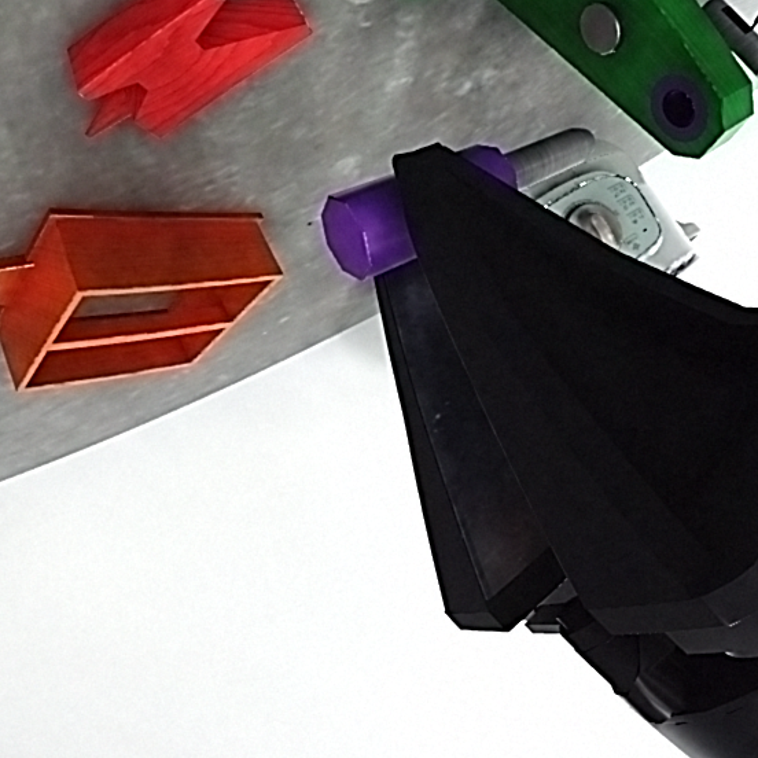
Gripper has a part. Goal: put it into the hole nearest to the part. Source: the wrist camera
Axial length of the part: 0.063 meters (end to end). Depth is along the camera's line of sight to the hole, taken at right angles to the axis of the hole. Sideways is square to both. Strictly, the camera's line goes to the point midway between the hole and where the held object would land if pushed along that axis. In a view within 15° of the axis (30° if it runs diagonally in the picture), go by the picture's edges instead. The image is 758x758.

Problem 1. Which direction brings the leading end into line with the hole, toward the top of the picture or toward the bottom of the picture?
Down
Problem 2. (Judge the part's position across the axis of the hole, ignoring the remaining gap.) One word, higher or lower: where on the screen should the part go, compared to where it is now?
lower
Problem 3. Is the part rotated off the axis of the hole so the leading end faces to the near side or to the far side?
Far side
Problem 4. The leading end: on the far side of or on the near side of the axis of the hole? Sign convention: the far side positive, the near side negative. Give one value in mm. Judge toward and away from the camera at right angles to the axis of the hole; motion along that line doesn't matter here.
+1.7
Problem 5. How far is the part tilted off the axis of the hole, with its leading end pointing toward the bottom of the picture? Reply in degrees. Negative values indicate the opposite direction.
+0.9
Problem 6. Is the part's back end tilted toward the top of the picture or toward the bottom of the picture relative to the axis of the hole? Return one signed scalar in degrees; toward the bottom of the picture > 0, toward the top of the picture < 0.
-0.9
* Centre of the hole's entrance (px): (678, 108)
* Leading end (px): (586, 140)
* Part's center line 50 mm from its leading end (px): (406, 214)
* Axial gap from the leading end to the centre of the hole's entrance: 31.4 mm
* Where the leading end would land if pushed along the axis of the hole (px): (669, 101)
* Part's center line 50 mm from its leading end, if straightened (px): (393, 225)
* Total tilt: 7.2°
